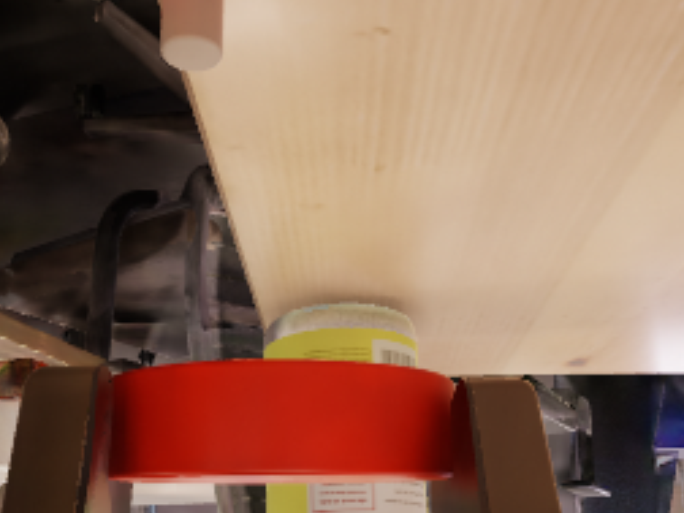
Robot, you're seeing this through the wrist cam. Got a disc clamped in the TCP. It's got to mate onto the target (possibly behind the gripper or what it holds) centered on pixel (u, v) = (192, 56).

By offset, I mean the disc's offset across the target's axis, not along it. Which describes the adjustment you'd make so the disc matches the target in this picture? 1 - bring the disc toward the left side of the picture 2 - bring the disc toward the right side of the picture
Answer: 1
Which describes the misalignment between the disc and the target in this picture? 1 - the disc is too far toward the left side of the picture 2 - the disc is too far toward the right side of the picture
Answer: 2
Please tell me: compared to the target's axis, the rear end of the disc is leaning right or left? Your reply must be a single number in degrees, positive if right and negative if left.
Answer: 0
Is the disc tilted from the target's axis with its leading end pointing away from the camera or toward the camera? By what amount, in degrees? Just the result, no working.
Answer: 6° toward
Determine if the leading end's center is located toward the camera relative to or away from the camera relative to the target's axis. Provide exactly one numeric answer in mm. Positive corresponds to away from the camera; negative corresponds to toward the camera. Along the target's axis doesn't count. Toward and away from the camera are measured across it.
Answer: 3.9
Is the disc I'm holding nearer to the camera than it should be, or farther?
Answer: It's farther than it should be.
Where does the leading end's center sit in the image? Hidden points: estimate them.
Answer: x=280, y=384
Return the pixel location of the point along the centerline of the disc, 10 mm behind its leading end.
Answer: x=280, y=478
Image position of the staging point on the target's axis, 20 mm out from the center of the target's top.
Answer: x=188, y=227
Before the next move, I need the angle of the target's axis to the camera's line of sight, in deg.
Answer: 57
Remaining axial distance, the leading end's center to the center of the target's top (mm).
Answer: 35.9 mm
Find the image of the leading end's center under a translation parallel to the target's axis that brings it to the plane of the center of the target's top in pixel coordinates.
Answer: x=280, y=79
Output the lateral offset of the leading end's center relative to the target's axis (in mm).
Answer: 10.7
